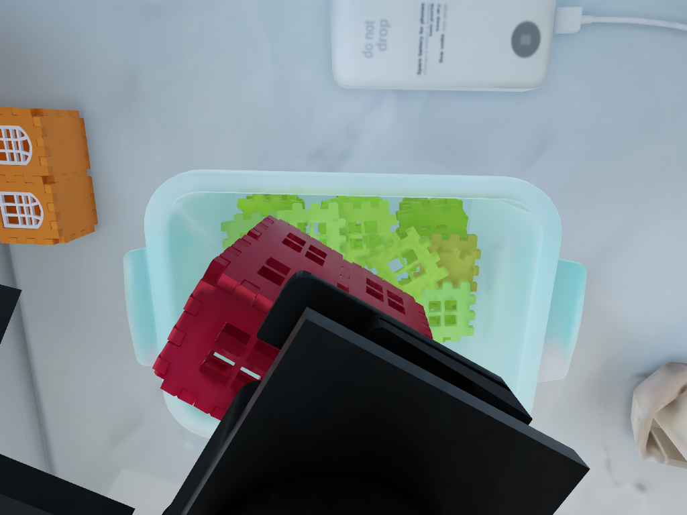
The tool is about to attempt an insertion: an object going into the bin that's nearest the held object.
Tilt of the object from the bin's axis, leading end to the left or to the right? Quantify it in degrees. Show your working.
Leading end at (325, 294)
10 mm back along its center line: (323, 301)
If it were straight, that would be at (323, 301)
The difference has a component of 0.5 px to the left
At about 1.77 px/mm, that's 0.5 / 1.77 = 0.3 mm
Its back end leans asin(0.3 / 10) = 2° that way, so its leading end points to the right
=> 2° right
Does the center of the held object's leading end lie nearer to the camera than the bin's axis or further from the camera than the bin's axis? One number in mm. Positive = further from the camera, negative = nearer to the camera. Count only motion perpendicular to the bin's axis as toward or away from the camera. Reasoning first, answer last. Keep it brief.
Leading end at (325, 294), bin at (348, 324)
Gap along the axis ≈ 4.3 mm
Pushed straight in, it lands at (325, 292)
Its miss has a component of 29.3 px nearer to the camera
Scale that way ≈ 1.53 px/mm
Offset = 29.3 / 1.53 = 19.2 mm
=> -19.2
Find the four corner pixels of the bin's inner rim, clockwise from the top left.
(155, 188), (551, 198), (513, 439), (180, 427)
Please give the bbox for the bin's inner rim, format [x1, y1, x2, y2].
[155, 188, 551, 439]
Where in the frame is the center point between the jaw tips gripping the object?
(318, 358)
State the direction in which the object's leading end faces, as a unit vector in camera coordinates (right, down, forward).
[0.06, -0.27, 0.96]
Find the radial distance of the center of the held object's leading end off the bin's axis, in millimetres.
24.8
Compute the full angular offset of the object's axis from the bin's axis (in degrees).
2
